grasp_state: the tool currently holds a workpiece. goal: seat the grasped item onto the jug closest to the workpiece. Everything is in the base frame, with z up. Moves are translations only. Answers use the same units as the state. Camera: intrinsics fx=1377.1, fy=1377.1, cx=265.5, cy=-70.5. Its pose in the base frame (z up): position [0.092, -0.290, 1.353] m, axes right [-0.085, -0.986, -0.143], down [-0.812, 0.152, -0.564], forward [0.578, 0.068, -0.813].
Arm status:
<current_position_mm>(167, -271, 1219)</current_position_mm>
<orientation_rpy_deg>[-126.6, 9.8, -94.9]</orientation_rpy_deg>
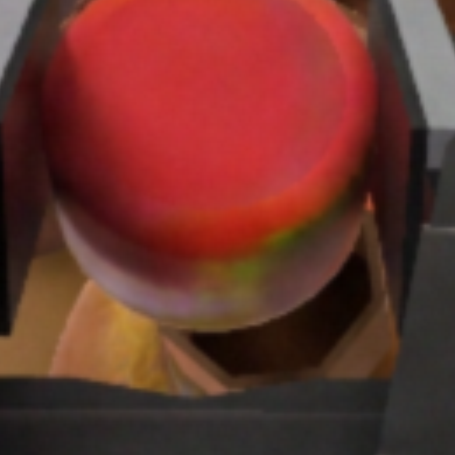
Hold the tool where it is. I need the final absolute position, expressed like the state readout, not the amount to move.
(167, -271, 1219)
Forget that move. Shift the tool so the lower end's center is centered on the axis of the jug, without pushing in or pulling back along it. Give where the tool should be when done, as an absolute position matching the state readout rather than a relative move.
(163, -274, 1219)
